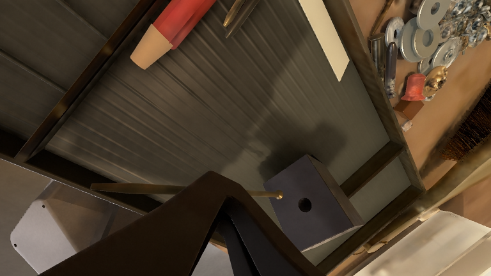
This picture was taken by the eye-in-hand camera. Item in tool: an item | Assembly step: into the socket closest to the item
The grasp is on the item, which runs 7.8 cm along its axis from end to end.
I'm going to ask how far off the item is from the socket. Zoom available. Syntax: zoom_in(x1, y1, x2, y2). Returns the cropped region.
zoom_in(250, 120, 350, 220)
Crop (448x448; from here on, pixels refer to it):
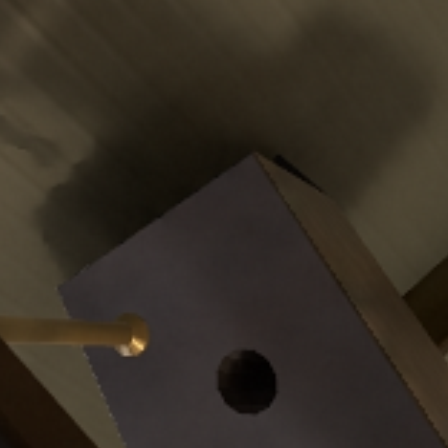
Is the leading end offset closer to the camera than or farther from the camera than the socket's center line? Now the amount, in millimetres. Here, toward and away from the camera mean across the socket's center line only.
9.8 mm farther
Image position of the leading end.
(133, 334)
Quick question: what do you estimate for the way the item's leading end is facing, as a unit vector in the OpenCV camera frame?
[0.64, 0.24, 0.73]
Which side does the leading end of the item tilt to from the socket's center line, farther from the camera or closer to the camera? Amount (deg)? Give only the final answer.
1° closer
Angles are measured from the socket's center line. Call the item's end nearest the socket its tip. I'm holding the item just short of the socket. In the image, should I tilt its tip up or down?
Down
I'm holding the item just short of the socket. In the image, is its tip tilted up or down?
Up
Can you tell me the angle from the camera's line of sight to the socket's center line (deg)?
22
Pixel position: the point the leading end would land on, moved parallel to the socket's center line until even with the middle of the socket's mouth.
(168, 340)
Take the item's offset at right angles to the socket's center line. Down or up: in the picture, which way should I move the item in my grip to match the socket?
down
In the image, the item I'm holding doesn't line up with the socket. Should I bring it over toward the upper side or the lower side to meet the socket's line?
lower
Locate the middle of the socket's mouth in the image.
(246, 381)
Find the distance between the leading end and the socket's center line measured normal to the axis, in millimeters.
10.4
